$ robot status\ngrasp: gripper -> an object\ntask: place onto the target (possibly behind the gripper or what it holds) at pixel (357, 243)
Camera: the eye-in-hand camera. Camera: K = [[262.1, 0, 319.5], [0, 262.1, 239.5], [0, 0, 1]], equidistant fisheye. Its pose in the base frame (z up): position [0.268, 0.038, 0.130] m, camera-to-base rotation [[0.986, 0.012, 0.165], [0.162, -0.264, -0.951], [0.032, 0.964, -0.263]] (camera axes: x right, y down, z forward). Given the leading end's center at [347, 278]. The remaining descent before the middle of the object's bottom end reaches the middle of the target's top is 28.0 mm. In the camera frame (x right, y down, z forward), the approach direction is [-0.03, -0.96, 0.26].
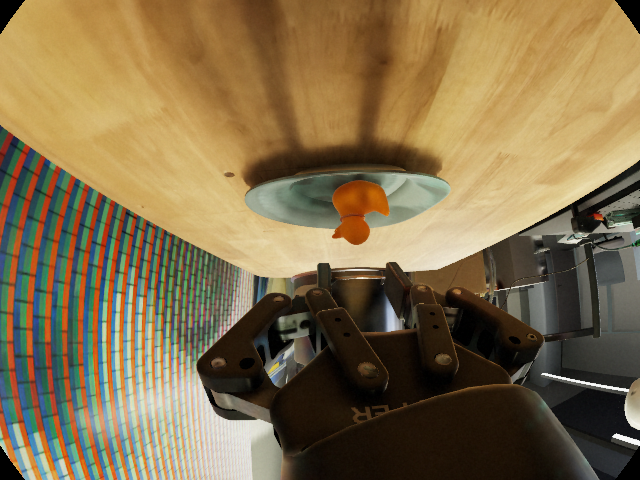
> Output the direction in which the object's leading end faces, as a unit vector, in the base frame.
[0.02, -0.05, -1.00]

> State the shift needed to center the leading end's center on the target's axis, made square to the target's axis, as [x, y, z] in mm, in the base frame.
[6.6, 11.7, 0.0]

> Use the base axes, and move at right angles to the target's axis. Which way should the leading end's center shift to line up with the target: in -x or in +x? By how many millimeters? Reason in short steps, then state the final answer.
Move right ≈ 9.7 mm, along [0.96, 0.29, 0.00]
Move away from the camera ≈ -9.3 mm, along [0.29, -0.96, 0.00]
x: 9.7 × 0.96 + -9.3 × 0.29 = 6.6 mm
So: 6.6 mm +x

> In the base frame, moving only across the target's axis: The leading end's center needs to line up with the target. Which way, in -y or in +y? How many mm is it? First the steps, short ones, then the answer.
Move right ≈ 9.7 mm, along [0.96, 0.29, 0.00]
Move away from the camera ≈ -9.3 mm, along [0.29, -0.96, 0.00]
y: 9.7 × 0.29 + -9.3 × -0.96 = 11.7 mm
So: 11.7 mm +y

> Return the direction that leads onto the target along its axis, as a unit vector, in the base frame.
[0.00, 0.00, -1.00]

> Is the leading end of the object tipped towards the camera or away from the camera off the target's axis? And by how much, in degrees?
3° away

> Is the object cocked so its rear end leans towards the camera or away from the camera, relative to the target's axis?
Towards

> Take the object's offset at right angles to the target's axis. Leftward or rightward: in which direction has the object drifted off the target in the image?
Leftward
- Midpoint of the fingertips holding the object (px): [356, 275]
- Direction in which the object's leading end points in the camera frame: [-0.02, -0.95, 0.31]
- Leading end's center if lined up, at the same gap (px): [359, 276]
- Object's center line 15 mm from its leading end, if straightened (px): [348, 296]
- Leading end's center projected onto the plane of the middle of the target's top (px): [345, 246]
